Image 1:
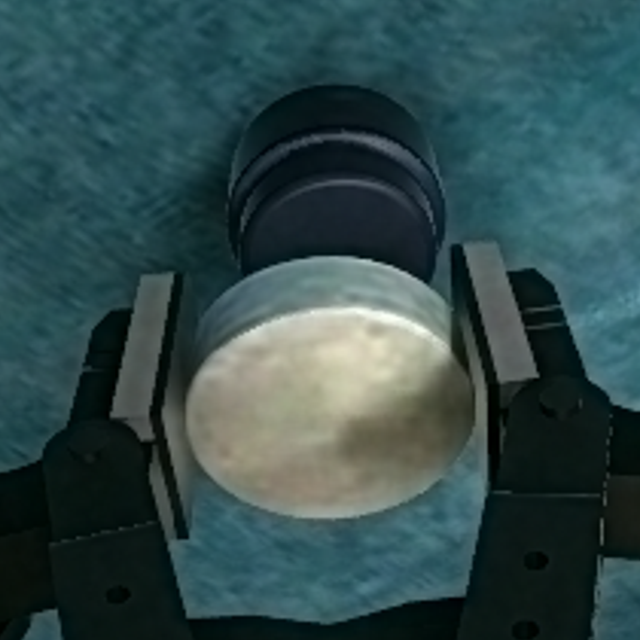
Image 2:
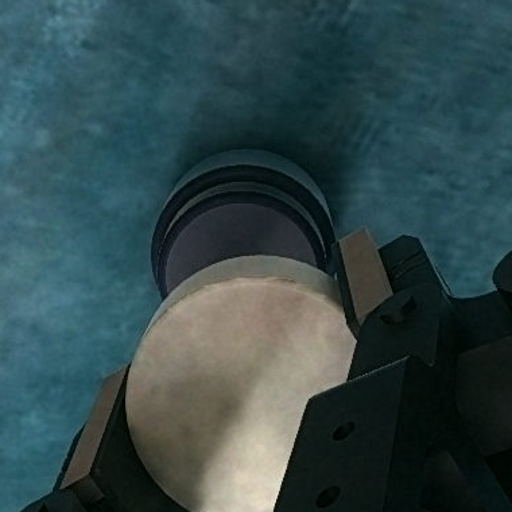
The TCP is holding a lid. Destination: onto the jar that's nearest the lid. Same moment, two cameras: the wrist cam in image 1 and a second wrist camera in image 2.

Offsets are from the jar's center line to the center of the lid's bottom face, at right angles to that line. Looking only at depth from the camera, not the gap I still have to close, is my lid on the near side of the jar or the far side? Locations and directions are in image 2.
It's on the far side.
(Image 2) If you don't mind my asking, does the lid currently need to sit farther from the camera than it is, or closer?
closer
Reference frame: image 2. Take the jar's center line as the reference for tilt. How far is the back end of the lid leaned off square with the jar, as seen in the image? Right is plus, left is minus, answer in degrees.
-2°
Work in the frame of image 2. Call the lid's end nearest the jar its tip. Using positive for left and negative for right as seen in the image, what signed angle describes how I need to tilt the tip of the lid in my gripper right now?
2°
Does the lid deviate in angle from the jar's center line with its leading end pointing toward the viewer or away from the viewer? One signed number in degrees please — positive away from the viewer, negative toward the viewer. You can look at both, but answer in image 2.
2
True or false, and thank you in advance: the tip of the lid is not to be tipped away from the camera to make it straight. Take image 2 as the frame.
True
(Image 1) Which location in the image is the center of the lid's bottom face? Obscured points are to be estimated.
[327, 365]
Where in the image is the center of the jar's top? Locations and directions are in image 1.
[338, 263]
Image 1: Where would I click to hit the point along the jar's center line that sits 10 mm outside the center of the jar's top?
[339, 296]
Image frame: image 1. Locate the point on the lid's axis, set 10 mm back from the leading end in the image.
[329, 412]
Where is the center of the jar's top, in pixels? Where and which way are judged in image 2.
[241, 277]
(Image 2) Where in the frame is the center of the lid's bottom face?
[262, 373]
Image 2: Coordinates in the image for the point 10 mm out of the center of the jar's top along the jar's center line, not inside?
[239, 294]
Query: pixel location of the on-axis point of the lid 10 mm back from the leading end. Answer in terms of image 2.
[258, 400]
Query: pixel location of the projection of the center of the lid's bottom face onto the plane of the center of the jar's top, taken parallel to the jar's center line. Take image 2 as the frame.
[264, 295]
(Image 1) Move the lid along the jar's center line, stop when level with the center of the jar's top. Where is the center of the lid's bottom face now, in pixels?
[323, 236]
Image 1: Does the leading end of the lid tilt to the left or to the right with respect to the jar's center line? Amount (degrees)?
left, 1°
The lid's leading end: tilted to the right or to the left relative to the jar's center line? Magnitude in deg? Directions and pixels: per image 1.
left, 1°
